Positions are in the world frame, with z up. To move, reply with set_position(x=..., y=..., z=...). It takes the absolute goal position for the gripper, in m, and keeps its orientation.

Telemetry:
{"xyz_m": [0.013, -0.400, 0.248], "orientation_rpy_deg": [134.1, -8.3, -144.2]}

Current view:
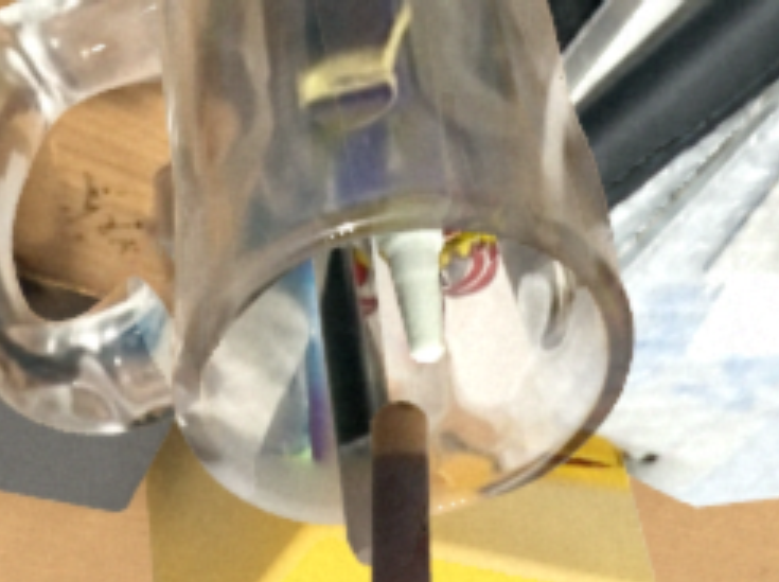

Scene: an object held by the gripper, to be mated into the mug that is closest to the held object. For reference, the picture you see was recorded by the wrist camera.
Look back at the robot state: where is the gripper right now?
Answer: [0.013, -0.400, 0.248]
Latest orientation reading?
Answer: [134.1, -8.3, -144.2]
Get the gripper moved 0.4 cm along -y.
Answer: set_position(x=0.013, y=-0.404, z=0.248)
